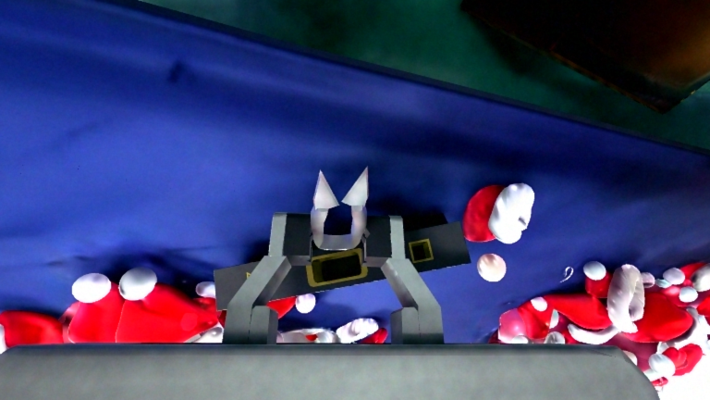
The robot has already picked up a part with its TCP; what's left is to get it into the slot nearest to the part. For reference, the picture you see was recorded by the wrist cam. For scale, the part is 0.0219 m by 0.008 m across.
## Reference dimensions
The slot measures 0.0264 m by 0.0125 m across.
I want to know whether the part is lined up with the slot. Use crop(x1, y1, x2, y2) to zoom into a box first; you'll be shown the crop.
crop(270, 160, 430, 320)
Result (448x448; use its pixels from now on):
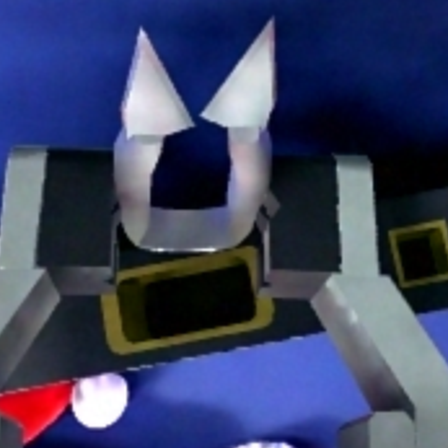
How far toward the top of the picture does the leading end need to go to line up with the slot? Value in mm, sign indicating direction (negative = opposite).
-13
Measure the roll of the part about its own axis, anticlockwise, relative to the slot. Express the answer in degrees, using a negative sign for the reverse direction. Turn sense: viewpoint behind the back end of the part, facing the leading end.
-9
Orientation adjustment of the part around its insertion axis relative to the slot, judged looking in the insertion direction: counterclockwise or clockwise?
counterclockwise
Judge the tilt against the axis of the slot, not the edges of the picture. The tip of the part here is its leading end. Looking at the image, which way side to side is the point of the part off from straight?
Left
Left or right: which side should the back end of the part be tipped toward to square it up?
Left
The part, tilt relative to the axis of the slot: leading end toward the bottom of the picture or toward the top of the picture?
down
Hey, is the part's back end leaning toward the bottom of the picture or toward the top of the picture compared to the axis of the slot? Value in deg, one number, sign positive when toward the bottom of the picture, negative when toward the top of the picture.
-5
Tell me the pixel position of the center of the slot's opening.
(185, 299)
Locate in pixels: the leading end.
(186, 231)
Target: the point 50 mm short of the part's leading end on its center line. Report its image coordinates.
(192, 166)
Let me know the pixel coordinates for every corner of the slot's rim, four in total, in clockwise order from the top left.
(114, 280), (246, 254), (258, 319), (124, 345)
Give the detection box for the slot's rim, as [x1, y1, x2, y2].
[114, 254, 258, 345]
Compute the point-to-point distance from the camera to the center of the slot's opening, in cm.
17.3 cm
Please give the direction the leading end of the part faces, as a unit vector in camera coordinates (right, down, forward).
[-0.08, 0.31, 0.95]
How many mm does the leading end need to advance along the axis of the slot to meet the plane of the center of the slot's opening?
Can't tell exactly when looking along the axis: probably 2 to 20 mm. A look from the side would settle it.
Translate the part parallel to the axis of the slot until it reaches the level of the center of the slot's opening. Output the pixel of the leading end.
(190, 233)
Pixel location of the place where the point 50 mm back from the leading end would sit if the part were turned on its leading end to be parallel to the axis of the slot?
(123, 199)
